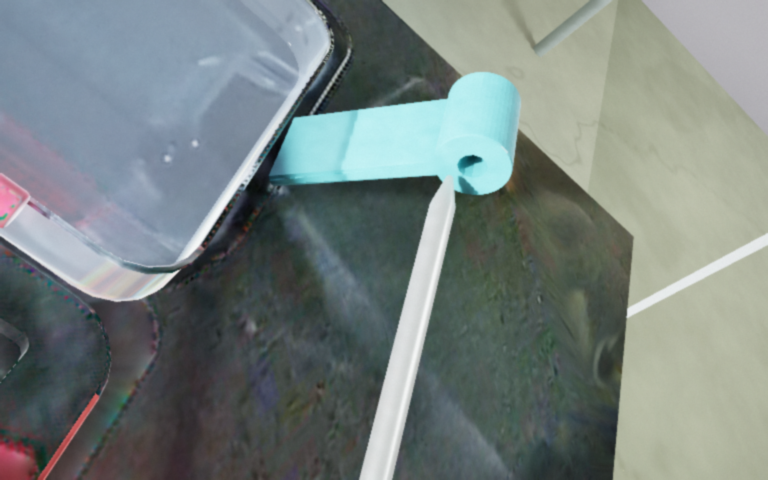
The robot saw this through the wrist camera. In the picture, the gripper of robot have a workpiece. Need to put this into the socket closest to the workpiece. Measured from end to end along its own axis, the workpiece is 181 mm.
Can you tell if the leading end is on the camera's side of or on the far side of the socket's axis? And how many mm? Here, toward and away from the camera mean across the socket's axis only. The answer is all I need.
1.5 mm to the far side
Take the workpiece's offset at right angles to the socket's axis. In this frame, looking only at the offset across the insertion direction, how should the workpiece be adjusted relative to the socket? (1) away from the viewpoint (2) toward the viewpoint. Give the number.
2
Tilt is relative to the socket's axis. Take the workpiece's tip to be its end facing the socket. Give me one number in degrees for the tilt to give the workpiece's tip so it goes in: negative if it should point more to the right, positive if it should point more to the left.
+2.4°
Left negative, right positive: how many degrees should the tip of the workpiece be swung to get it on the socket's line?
-2.4°
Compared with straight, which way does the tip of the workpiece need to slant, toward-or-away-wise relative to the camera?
Away from the camera
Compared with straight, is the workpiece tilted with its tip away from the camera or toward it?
It's tilted with its tip toward the camera.
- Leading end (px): [449, 177]
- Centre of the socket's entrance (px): [472, 166]
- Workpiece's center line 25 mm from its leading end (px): [425, 272]
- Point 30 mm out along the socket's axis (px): [454, 268]
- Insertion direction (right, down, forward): [0.20, -0.73, 0.66]
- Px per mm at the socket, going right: 4.5
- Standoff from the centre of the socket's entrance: 3.2 mm
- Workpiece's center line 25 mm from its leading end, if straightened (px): [432, 262]
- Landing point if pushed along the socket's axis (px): [451, 167]
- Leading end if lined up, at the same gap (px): [470, 176]
